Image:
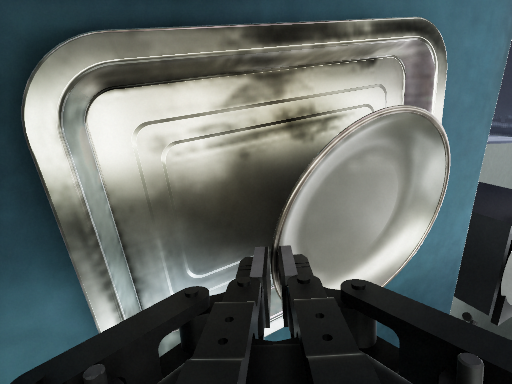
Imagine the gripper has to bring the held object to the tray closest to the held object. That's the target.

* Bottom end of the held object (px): (354, 213)
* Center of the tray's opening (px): (306, 193)
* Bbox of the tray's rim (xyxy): [39, 35, 440, 382]
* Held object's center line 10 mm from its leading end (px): (366, 221)
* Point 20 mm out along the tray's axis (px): (328, 203)
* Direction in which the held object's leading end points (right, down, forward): [-0.48, -0.41, 0.78]
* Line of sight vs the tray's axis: 41°
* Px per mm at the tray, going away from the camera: 1.3
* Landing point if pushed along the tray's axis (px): (340, 207)
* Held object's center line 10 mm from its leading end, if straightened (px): (366, 218)

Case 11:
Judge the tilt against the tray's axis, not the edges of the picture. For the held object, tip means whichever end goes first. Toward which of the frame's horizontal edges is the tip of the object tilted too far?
Toward the top edge

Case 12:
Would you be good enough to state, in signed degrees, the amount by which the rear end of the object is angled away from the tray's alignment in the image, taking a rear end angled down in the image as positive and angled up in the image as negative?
+7°

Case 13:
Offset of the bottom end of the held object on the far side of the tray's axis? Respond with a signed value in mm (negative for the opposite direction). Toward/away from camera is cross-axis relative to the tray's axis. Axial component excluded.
32

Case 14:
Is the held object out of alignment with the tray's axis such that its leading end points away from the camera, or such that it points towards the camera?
Towards

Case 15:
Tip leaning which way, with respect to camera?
Toward the camera.
